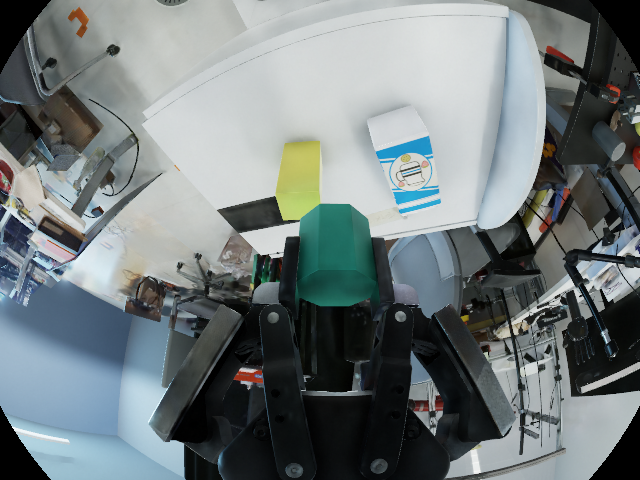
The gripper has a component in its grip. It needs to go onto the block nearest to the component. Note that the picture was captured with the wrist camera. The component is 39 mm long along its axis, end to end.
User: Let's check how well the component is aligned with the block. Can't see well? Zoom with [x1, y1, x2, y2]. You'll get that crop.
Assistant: [190, 120, 430, 360]
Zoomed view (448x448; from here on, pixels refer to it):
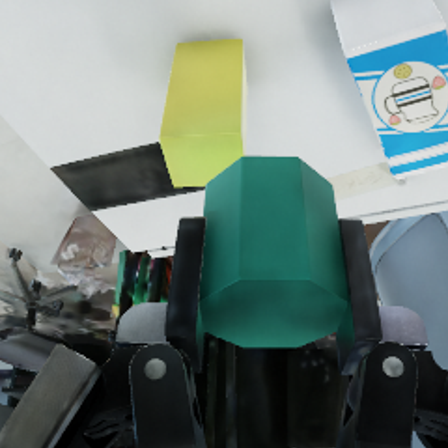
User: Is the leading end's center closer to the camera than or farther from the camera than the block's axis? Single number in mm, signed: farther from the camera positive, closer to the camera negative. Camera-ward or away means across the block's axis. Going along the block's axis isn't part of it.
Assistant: -18.8
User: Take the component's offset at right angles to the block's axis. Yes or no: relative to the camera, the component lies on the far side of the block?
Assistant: No
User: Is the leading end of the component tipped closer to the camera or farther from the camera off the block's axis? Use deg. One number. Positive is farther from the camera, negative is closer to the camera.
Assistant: 5
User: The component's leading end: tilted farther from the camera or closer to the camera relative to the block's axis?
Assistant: Farther
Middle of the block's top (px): (204, 162)
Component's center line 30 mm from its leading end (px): (272, 287)
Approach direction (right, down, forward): [0.01, -0.84, 0.55]
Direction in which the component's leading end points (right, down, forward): [0.01, -0.78, 0.62]
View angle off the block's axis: 50 degrees
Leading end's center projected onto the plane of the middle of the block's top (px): (267, 128)
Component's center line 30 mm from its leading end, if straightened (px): (272, 292)
